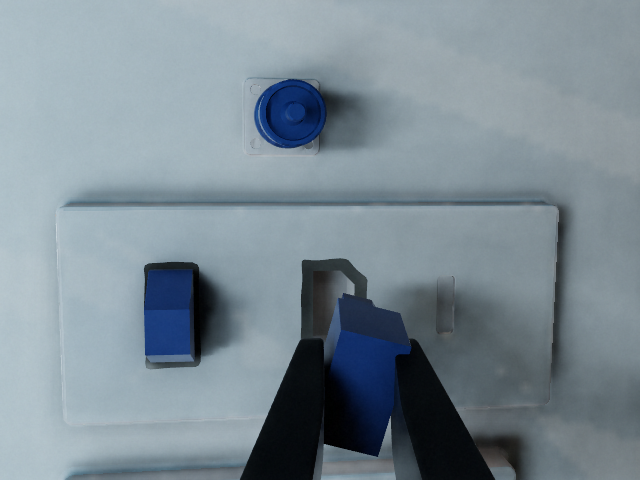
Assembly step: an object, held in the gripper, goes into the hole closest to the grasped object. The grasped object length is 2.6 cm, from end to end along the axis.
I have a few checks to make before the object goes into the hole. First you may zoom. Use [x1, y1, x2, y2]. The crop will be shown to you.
[270, 210, 480, 420]
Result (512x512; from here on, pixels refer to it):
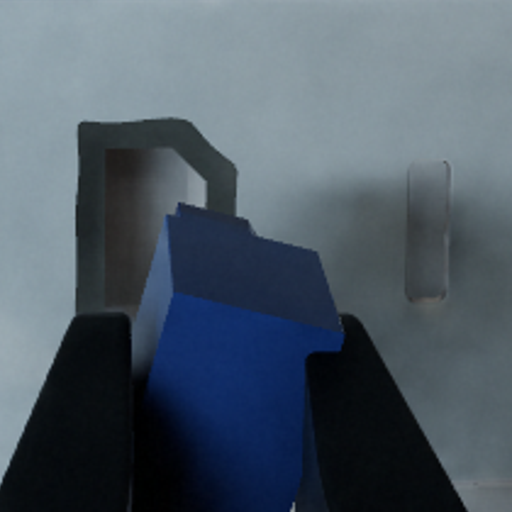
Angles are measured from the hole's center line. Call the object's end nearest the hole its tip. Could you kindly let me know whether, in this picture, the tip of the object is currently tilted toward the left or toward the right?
The tip is tilted toward the right.
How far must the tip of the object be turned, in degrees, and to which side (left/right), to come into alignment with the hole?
8 degrees, left
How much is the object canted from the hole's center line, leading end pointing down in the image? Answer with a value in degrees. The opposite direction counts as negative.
-7
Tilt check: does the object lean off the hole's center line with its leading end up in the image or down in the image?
Up
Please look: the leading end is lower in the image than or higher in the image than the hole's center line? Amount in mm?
0.0 mm
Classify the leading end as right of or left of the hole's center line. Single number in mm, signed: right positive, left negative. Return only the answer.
-0.2
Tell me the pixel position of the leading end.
(198, 305)
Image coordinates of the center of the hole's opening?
(155, 241)
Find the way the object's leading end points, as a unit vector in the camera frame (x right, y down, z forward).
[0.00, -0.26, 0.97]
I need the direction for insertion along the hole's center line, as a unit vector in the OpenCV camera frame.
[-0.14, -0.13, 0.98]
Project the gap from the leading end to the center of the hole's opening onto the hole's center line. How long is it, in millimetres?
24.1 mm
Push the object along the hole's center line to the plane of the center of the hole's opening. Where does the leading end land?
(154, 241)
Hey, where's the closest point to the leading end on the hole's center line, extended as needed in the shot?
(200, 305)
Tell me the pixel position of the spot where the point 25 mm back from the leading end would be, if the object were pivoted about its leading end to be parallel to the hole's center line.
(263, 397)
